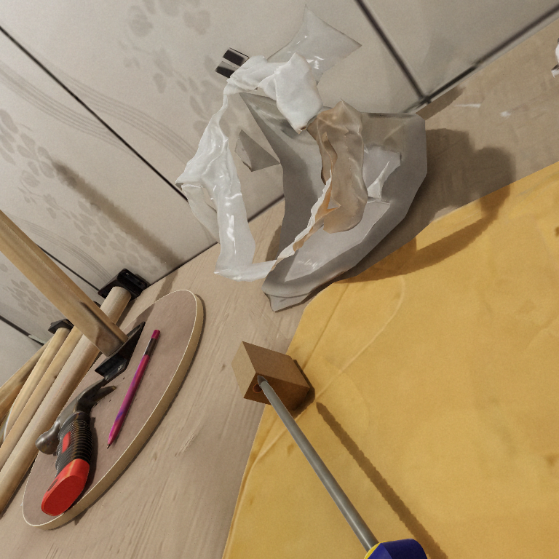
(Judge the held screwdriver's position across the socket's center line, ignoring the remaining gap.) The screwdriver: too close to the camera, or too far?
Too close
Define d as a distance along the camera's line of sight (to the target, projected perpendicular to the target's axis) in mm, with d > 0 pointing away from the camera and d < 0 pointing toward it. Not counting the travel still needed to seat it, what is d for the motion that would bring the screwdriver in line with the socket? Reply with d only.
8.9
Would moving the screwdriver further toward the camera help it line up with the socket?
No
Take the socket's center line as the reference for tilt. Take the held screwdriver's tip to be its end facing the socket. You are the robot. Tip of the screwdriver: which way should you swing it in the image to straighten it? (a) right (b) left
a
